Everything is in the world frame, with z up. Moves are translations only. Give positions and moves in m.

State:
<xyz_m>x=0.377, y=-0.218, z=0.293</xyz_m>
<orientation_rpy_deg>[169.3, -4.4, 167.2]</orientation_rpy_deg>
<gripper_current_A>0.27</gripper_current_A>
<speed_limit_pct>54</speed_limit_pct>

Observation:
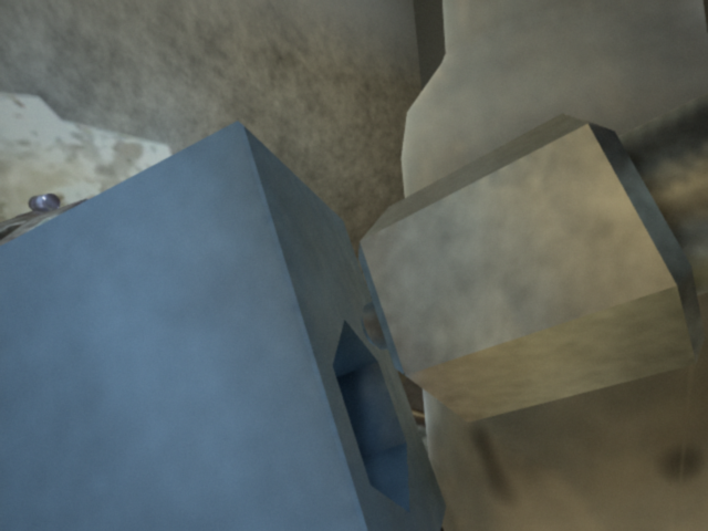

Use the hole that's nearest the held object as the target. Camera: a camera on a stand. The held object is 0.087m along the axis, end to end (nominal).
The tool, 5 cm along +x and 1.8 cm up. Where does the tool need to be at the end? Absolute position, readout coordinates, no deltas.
x=0.427, y=-0.218, z=0.311
